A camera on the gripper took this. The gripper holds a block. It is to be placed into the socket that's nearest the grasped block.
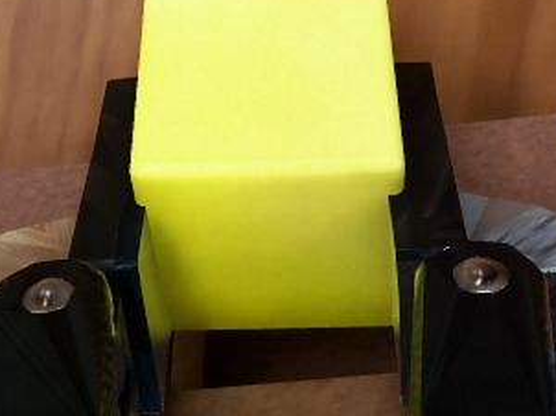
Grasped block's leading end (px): (278, 229)
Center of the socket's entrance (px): (300, 278)
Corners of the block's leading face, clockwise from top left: (171, 142), (384, 137), (403, 331), (156, 334)
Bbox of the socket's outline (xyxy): [166, 180, 441, 392]
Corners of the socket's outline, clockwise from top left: (186, 203), (415, 180), (441, 369), (166, 392)
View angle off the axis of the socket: 46°
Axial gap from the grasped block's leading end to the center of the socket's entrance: 5.0 mm
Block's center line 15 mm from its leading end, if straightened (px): (260, 136)
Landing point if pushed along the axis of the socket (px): (283, 259)

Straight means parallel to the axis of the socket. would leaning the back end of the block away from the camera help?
yes

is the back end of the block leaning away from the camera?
no

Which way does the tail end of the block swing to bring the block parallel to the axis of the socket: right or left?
Left

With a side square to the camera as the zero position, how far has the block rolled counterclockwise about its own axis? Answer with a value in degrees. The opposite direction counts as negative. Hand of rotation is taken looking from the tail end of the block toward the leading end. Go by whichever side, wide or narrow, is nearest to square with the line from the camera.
-2

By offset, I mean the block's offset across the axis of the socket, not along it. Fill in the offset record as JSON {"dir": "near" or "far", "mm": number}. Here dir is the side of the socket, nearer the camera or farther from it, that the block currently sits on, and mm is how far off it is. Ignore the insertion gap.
{"dir": "far", "mm": 3.9}

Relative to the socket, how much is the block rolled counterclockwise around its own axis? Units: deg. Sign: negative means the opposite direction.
0

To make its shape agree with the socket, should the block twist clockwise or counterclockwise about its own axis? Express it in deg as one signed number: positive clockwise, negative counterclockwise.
0
